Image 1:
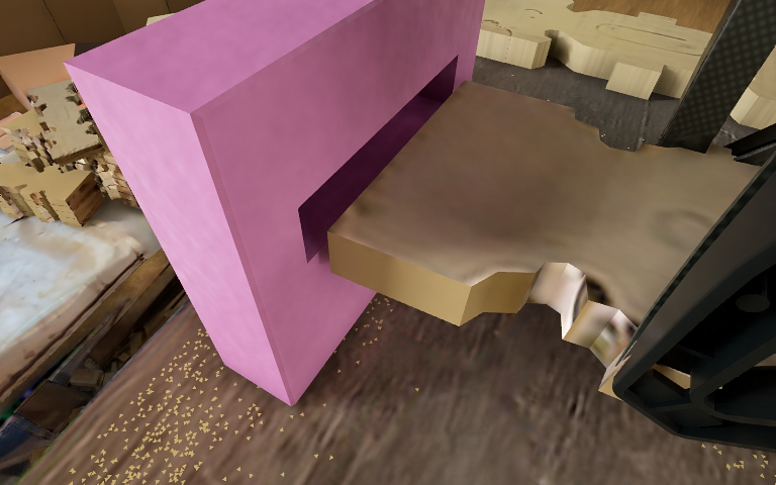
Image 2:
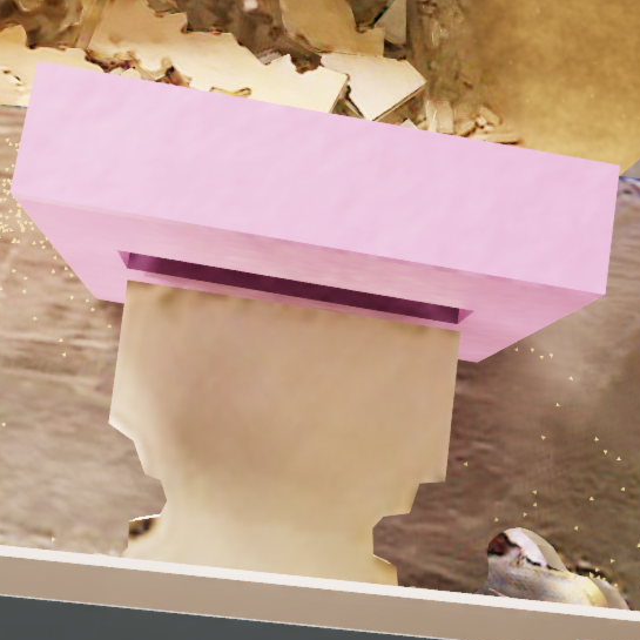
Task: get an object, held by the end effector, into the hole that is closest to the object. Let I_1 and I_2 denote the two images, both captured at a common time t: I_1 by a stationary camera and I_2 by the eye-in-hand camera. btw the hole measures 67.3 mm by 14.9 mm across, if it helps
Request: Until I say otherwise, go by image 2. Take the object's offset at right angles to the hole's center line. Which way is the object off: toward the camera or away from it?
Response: Away from the camera, 4.1 mm.

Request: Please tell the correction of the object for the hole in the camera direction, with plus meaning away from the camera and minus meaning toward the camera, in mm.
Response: -4.1 mm
